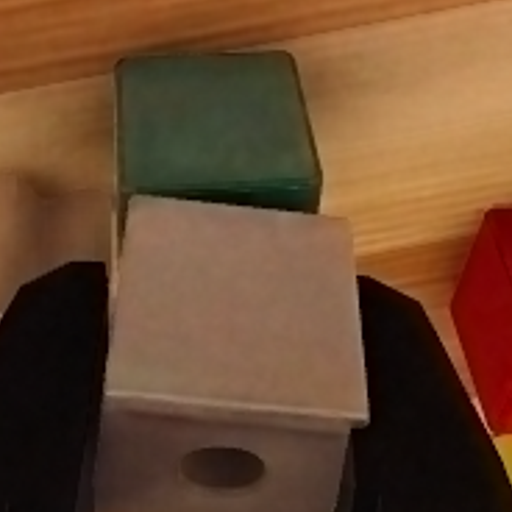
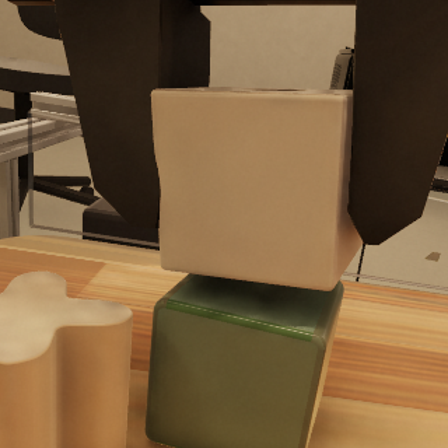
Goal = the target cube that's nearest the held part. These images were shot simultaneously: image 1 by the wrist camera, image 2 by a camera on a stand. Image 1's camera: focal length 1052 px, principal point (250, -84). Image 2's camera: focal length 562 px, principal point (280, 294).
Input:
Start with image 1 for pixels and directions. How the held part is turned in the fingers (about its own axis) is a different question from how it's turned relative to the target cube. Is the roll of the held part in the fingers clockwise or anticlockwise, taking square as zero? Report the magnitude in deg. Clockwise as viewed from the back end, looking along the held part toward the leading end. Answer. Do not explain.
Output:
clockwise, 6 degrees
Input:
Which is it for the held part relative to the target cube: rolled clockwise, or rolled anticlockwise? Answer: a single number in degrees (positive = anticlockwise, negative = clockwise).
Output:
-6
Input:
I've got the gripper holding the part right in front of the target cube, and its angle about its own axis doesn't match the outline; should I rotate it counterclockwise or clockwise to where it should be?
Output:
Rotate it 6° counterclockwise.
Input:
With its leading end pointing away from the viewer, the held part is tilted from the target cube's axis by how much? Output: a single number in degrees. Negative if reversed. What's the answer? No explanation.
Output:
1
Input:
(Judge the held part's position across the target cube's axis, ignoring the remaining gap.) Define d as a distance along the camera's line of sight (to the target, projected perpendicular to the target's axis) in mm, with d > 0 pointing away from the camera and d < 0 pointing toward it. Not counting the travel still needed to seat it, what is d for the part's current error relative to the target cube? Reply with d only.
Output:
-3.3
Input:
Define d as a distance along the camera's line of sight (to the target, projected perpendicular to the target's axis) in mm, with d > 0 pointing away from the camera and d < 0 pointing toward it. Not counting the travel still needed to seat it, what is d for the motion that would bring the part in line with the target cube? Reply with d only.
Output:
3.3
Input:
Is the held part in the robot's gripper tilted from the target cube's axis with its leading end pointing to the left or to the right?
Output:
right
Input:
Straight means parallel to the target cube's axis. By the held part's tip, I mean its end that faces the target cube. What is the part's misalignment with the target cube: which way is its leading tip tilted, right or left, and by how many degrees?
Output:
Right, 8 degrees
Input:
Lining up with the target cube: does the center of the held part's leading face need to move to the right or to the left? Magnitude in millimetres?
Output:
left, 0.8 mm
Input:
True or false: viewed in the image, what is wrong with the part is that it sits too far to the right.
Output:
True
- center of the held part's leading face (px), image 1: (226, 270)
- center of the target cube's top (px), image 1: (219, 256)
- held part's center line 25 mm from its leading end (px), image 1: (221, 443)
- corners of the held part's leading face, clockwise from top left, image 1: (129, 190), (353, 215), (312, 341), (111, 320)
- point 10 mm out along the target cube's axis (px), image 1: (226, 315)
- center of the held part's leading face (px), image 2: (270, 256)
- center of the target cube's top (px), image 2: (259, 287)
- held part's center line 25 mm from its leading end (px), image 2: (271, 115)
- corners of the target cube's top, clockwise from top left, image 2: (153, 298), (210, 249), (345, 278), (326, 338)
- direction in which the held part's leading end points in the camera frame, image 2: [-0.02, 0.93, 0.36]
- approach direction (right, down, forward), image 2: [-0.15, 0.91, 0.38]
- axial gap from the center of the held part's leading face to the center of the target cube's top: 5.1 mm
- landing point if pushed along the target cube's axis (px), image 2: (266, 282)
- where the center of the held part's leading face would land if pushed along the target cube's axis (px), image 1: (223, 241)
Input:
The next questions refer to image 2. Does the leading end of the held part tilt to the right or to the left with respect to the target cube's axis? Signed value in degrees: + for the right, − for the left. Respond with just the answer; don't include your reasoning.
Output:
8
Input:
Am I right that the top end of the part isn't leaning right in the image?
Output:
Yes
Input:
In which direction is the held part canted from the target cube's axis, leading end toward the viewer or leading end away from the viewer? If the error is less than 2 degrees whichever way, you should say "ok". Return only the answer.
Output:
ok
